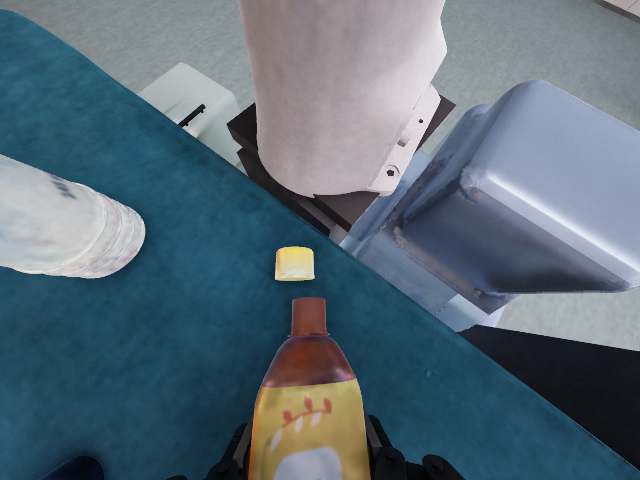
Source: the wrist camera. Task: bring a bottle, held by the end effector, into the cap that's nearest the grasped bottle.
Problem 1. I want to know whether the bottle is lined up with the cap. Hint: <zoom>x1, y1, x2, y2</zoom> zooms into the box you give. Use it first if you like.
<zoom>200, 200, 420, 420</zoom>
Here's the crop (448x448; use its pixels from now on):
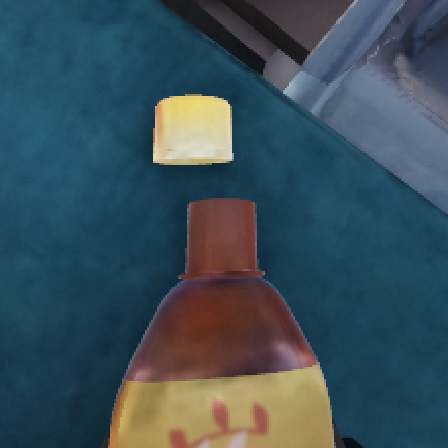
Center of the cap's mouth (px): [193, 160]
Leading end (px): [221, 204]
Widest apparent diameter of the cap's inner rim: 67 px
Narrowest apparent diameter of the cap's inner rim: 6 px
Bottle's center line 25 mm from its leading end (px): [223, 277]
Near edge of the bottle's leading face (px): [222, 197]
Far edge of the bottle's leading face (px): [220, 209]
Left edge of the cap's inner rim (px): [159, 161]
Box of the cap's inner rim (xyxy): [159, 157, 226, 163]
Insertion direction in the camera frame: [-0.03, -0.96, 0.27]
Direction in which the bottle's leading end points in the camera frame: [-0.04, -0.89, 0.45]
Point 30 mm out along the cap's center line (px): [193, 242]
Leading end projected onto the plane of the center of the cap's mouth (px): [221, 159]
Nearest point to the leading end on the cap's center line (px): [193, 204]
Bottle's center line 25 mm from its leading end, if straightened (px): [223, 276]
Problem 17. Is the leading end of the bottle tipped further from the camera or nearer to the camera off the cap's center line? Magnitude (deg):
11 degrees further
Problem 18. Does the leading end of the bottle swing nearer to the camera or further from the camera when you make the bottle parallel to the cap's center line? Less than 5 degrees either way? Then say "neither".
Nearer
